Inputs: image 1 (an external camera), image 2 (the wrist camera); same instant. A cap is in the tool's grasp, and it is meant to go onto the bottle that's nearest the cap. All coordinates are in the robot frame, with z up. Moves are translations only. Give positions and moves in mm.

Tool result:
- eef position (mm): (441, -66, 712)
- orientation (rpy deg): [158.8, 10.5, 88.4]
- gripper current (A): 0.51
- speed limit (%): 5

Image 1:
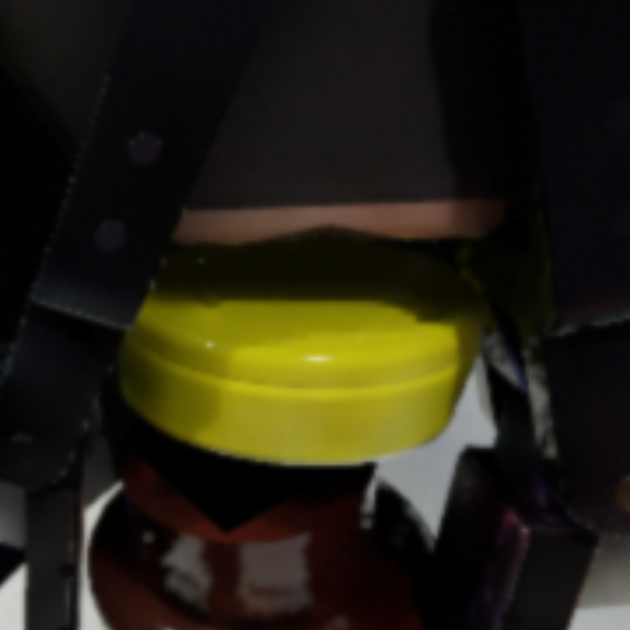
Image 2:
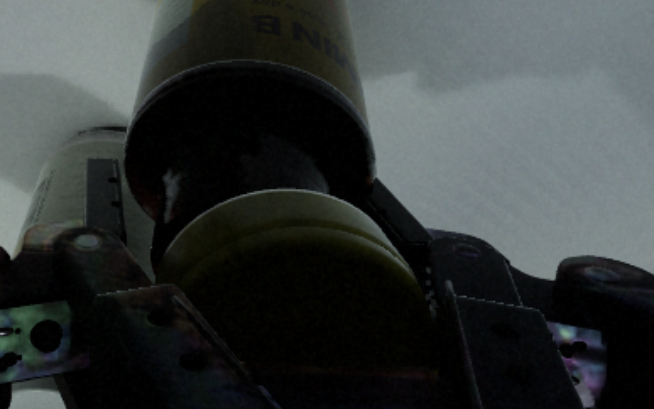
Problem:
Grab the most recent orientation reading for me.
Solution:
[158.8, 10.5, 88.4]
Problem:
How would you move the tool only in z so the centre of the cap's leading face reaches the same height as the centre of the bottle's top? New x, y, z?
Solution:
(441, -66, 704)
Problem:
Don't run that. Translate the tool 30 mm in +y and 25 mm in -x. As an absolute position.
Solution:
(416, -36, 712)
